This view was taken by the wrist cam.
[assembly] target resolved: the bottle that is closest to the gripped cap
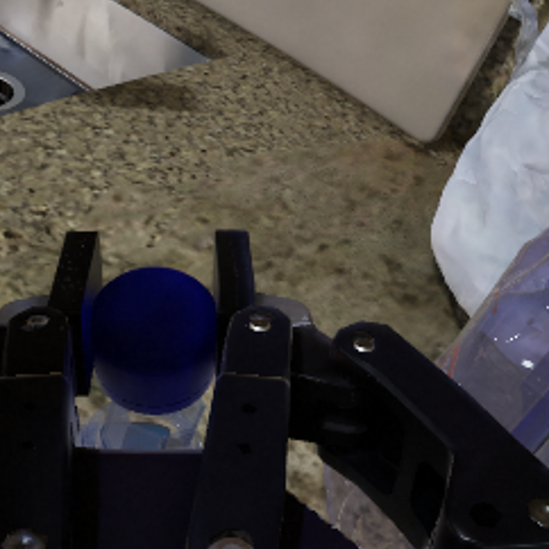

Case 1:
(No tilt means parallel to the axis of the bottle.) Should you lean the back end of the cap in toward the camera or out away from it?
away

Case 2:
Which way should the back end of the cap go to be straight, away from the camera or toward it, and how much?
Away from the camera, 11.3 degrees.

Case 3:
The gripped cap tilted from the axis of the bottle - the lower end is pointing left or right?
Right

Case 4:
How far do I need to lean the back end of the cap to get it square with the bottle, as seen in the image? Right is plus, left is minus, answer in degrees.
10.1°

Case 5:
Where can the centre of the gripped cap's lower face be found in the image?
(154, 362)

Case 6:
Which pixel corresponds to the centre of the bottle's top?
(159, 401)

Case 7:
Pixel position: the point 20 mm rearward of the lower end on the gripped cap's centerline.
(154, 312)

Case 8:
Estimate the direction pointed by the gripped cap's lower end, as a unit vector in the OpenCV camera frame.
[-0.07, 0.55, 0.83]

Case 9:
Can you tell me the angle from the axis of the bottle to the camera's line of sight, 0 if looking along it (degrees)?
39.8 deg

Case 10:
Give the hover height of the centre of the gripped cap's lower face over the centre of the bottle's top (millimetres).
12.2 mm

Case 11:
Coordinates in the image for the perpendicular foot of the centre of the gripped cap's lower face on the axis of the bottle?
(170, 370)

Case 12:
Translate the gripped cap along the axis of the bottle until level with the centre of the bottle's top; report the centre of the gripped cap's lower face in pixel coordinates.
(144, 393)

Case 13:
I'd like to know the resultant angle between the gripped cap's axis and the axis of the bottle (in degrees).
15.1 deg
